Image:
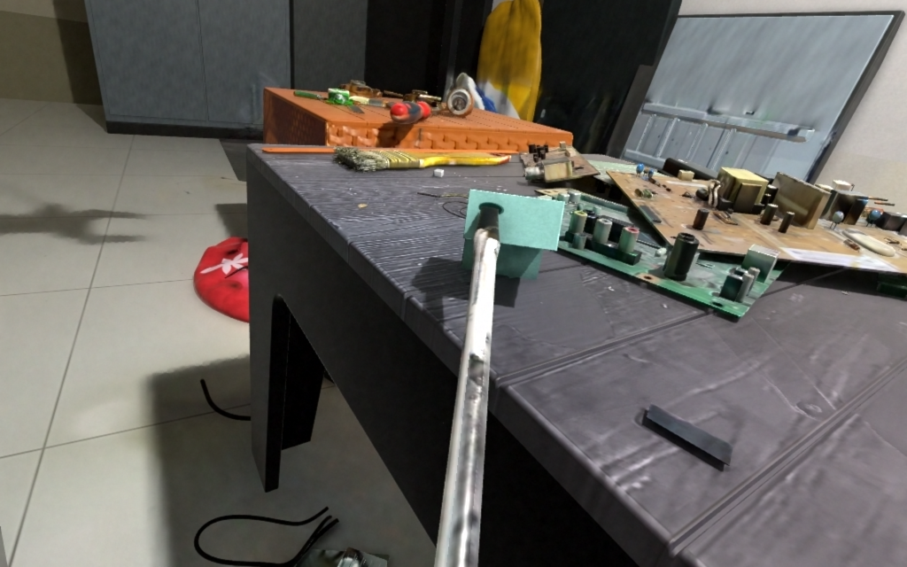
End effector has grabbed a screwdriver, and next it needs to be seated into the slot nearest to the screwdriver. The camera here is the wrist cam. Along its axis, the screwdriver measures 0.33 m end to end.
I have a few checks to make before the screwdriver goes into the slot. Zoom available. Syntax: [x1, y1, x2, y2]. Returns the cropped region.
[460, 160, 560, 260]
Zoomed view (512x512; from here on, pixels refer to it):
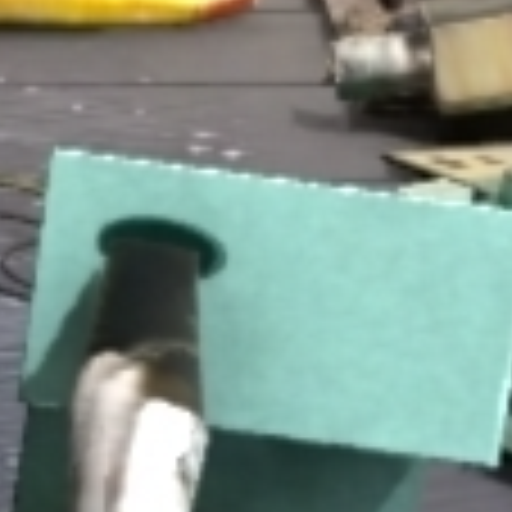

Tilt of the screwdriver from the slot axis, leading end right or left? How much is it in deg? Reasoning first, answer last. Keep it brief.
Leading end at [153, 246]
20 mm back along its center line: [140, 392]
If it were straight, that would be at [157, 247]
The difference has a component of 14.6 px left
At about 15.4 px/mm, that's 14.6 / 15.4 = 0.9 mm
Its rear end leans asin(0.9 / 20) = 3° that way, so its leading end points right
=> right, 3°

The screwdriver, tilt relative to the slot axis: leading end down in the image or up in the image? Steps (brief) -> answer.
Leading end at [153, 246]
20 mm back along its center line: [140, 392]
If it were straight, that would be at [157, 247]
The difference has a component of 146.2 px down in the image
At about 15.62 px/mm, that's 146.2 / 15.62 = 9.4 mm
Its rear end leans asin(9.4 / 20) = 28° that way, so its leading end points up in the image
=> up
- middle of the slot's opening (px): [161, 248]
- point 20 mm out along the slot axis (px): [165, 249]

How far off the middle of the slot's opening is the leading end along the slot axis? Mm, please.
Unclear when looking along the axis: about 0 to 14 mm. A look from the side would settle it.
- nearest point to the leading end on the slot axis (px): [161, 248]
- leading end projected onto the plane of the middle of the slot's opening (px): [153, 246]
